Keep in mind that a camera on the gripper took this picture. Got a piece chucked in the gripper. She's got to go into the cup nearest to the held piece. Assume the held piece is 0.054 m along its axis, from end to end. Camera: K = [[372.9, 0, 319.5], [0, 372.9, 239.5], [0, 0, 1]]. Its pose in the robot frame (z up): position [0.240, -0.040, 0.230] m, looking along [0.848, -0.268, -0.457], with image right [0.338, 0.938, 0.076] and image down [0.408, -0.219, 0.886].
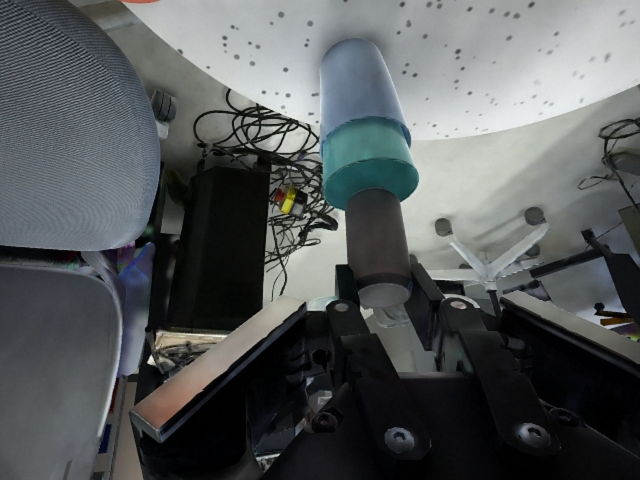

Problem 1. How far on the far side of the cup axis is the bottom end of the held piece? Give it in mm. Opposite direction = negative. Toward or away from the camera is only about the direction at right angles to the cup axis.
+6
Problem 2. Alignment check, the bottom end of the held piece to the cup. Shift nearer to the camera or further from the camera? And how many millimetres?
nearer, 6 mm
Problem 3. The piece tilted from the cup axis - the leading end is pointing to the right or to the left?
right
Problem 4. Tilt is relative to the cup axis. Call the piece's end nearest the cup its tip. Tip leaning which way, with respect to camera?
Away from the camera.
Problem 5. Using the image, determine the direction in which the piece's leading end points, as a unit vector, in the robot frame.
[0.18, 0.02, -0.98]
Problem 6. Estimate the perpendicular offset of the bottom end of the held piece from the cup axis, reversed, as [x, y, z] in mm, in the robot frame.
[-6.3, 1.3, 0.0]
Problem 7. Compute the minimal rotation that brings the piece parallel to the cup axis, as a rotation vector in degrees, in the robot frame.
[-1, 10, 0]
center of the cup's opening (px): (370, 188)
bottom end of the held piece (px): (371, 202)
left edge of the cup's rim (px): (325, 196)
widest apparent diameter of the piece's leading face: 49 px
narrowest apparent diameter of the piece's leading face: 33 px
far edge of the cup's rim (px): (374, 211)
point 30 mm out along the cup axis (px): (379, 241)
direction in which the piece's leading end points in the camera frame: [0.00, -0.80, 0.60]
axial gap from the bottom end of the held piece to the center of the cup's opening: 4 mm
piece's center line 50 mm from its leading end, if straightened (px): (387, 296)
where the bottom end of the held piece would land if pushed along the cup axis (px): (370, 195)
